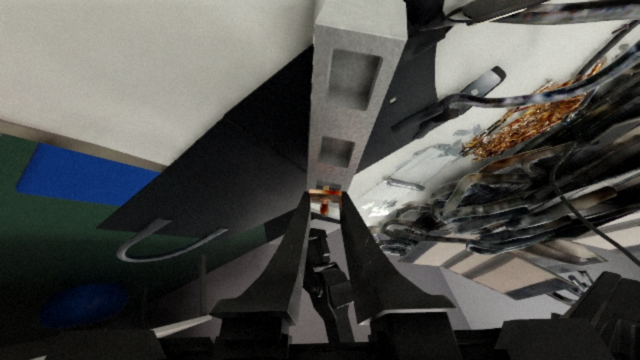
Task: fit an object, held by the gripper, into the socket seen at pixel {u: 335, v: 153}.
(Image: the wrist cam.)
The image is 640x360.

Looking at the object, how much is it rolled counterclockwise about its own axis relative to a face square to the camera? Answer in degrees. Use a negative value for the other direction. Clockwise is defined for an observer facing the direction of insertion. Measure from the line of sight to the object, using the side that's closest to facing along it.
3
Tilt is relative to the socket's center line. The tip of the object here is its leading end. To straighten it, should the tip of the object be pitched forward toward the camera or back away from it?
The tip should be pitched back away from the camera.
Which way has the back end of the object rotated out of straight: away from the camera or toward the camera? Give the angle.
Away from the camera, 15°
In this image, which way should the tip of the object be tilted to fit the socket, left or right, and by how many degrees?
Right, 8 degrees
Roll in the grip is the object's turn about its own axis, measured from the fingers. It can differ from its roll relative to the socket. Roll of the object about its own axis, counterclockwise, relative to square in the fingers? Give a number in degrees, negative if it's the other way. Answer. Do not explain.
5
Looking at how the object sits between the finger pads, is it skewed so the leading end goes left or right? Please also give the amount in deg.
right, 5°
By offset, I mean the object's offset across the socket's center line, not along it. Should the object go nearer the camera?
Yes
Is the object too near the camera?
No
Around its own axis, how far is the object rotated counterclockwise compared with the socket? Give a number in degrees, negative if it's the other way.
6
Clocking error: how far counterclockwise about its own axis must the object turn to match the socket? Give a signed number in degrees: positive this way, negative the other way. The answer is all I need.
-6
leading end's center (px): (326, 186)
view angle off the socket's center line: 50°
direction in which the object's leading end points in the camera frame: [0.08, -0.95, 0.30]
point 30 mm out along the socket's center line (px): (326, 193)
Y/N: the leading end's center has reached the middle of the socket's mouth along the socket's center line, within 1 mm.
no
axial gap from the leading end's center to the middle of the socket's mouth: 15 mm
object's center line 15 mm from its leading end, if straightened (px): (321, 206)
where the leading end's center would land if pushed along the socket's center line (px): (330, 169)
